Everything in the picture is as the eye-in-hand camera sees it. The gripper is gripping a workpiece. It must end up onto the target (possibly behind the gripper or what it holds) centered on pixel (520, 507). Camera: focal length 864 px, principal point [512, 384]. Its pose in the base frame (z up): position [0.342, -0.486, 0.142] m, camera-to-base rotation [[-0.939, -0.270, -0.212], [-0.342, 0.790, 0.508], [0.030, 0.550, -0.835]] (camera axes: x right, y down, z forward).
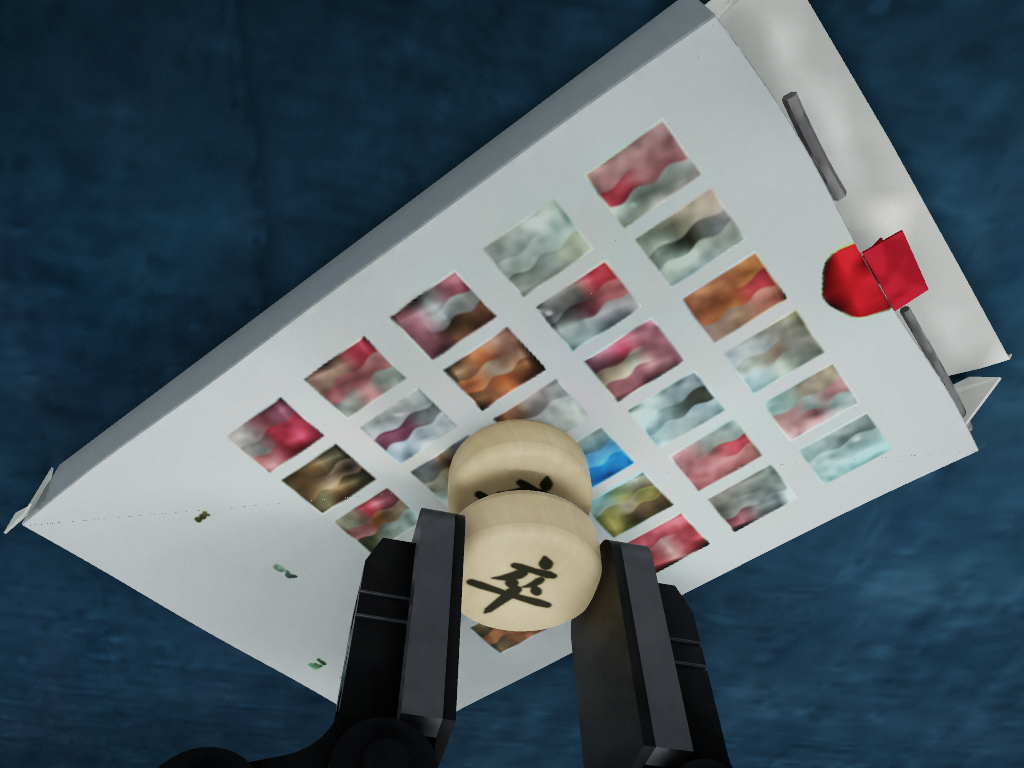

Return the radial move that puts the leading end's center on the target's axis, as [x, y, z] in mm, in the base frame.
[0.1, -0.5, 0.0]

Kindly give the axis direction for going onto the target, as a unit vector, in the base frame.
[0.00, 0.00, -1.00]

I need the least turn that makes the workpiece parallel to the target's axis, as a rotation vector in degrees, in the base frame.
[5, 1, 0]

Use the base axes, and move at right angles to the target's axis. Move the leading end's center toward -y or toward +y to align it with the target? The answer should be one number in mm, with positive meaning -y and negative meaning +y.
1

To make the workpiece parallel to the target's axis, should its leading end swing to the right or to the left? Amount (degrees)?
2 degrees left

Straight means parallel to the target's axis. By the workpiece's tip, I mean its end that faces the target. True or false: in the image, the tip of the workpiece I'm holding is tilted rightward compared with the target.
True

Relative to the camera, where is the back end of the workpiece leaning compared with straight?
Away from the camera

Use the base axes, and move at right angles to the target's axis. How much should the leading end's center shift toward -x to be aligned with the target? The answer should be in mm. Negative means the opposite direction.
0

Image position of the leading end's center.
[521, 539]

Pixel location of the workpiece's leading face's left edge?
[445, 542]

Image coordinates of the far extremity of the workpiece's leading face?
[524, 587]

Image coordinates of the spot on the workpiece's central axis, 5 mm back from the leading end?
[522, 562]

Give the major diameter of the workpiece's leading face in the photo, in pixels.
152

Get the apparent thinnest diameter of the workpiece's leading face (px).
102

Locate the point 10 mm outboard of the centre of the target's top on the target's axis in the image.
[522, 548]

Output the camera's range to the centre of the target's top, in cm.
15.1 cm

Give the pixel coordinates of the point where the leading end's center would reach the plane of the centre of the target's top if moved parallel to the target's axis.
[519, 509]

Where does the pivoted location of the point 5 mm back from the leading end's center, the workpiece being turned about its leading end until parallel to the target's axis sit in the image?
[522, 560]
